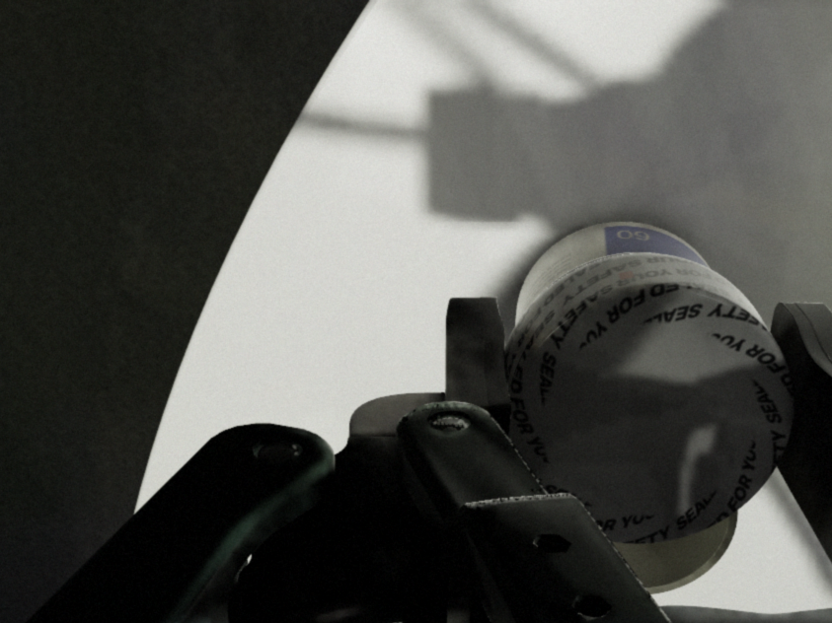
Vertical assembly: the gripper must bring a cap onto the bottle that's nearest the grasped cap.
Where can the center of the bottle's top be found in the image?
[638, 516]
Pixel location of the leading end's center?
[629, 369]
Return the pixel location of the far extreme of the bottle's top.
[646, 596]
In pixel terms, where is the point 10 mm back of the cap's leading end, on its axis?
[640, 398]
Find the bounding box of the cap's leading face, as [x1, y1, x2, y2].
[506, 251, 753, 477]
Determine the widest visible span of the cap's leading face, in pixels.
251
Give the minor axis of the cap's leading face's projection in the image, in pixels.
222
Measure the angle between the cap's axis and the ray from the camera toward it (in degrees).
26
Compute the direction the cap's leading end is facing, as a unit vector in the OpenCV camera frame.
[-0.02, -0.42, 0.91]
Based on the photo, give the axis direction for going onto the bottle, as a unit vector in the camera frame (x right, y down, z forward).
[0.08, -0.46, 0.88]
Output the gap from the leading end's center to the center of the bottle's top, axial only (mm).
8
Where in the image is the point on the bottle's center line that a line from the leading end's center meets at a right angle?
[640, 543]
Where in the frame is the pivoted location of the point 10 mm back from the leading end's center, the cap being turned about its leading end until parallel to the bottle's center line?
[633, 401]
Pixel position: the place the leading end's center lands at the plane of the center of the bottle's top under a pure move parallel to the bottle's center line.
[626, 347]
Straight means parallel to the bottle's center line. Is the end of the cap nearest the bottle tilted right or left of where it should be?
left
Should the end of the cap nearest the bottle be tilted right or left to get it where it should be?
right
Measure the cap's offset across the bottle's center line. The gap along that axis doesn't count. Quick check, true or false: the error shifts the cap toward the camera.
True
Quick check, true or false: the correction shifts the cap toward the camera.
False
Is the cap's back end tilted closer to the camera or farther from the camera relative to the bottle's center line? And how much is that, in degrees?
1 degree closer
